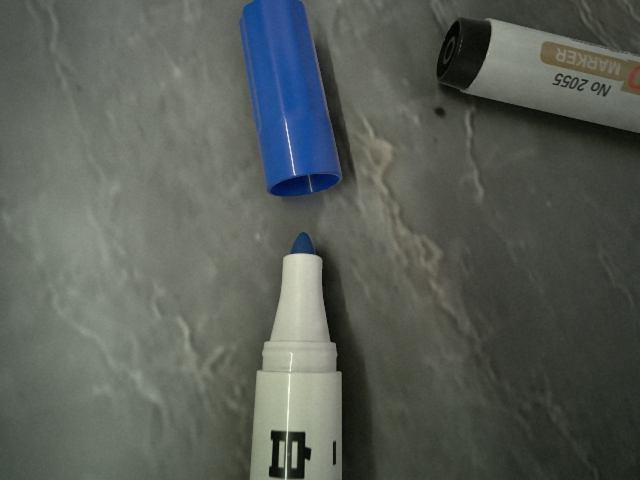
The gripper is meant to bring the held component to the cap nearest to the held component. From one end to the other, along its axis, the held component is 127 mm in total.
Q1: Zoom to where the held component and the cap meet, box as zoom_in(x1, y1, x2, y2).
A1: zoom_in(220, 150, 510, 440)
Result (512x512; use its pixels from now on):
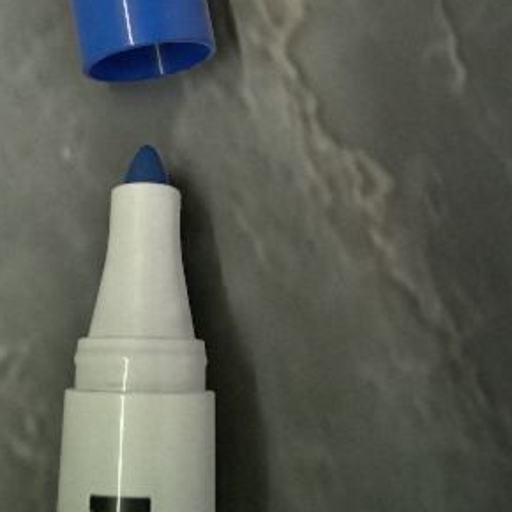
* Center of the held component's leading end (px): (147, 145)
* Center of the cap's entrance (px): (149, 63)
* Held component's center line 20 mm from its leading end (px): (141, 347)
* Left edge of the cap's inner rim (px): (91, 73)
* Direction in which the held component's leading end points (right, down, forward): [0.02, -0.95, 0.30]
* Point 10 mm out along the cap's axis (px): (167, 156)
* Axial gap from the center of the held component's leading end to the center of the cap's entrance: 8.5 mm
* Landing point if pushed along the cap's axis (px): (132, 66)
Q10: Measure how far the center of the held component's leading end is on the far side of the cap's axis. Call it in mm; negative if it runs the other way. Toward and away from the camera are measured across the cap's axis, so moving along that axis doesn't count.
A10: 0.0
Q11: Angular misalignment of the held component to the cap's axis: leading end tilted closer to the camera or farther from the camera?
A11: Farther
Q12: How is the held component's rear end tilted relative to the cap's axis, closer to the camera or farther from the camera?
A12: Closer
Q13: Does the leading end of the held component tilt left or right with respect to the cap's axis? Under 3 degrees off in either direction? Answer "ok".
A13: Right
